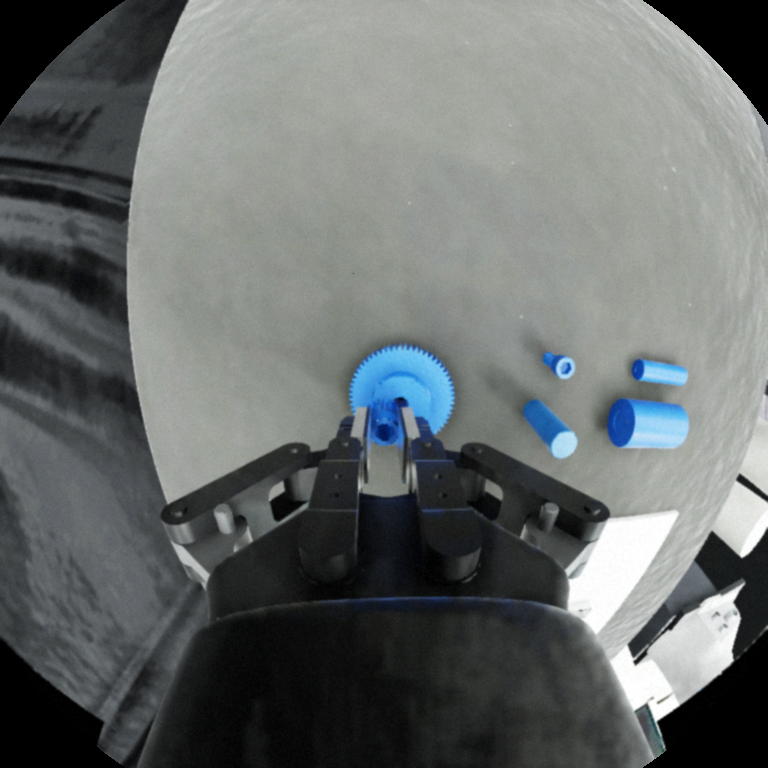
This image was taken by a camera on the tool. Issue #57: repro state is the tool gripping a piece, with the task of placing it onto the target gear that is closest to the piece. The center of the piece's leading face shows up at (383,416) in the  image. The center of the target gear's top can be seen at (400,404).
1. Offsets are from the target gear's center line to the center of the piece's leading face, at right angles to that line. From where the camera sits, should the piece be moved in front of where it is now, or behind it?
in front
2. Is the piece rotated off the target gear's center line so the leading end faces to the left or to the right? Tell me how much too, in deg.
left, 7.3°
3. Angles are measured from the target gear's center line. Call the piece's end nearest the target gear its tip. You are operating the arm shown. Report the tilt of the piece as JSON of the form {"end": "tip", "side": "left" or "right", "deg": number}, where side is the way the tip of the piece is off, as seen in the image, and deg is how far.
{"end": "tip", "side": "left", "deg": 7.3}
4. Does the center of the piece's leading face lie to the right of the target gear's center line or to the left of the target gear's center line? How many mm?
left, 8 mm
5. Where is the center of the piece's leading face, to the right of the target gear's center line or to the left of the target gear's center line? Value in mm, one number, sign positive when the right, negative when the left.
-8
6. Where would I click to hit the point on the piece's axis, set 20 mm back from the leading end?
(384,432)
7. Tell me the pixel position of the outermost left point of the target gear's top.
(371,398)
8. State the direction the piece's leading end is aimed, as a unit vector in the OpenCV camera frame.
[-0.03, -0.29, 0.96]
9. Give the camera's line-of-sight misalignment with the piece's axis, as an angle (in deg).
22.8°
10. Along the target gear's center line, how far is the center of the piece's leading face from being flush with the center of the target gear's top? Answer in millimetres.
3 mm
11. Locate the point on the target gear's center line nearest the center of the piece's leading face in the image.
(400,406)
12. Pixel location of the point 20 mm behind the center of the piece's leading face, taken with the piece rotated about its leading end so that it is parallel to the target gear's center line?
(379,431)
